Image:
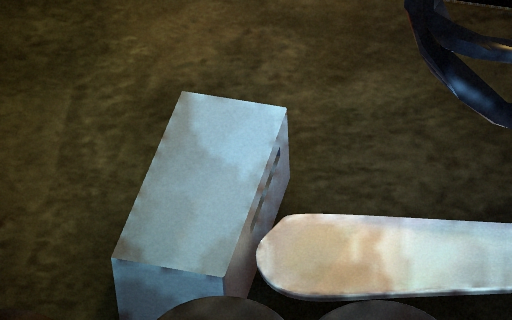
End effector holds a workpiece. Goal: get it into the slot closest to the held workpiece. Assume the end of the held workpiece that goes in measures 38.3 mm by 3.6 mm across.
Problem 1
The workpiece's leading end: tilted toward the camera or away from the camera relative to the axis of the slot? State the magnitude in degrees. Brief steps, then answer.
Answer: If it were straight, the workpiece would be seen about 78° from end-on
It's seen about 82° from end-on
Its back end leans 82 - 78 = 4° away from the camera, so its leading end points toward the camera
Final answer: toward, 4 degrees
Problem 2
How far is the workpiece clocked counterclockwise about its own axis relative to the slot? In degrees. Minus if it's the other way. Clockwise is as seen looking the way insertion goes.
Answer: -1
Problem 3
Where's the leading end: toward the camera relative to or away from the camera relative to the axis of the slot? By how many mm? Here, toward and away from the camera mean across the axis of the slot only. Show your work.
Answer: Leading end at (256, 255), slot at (265, 190)
Gap along the axis ≈ 2.2 mm
Pushed straight in, it lands at (250, 254)
Its miss has a component of 4.4 px toward the camera
Scale that way ≈ 0.6 px/mm
Offset = 4.4 / 0.6 = 7.3 mm
Final answer: toward, 7.3 mm
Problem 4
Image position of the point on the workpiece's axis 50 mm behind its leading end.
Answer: (402, 257)
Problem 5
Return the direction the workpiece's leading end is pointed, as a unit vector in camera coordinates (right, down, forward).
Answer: [-0.99, -0.01, 0.15]
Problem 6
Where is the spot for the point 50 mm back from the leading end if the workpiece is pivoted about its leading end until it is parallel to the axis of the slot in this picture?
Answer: (399, 280)
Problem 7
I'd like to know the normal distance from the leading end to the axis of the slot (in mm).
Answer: 23.7 mm
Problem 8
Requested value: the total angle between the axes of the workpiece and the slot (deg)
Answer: 9 degrees
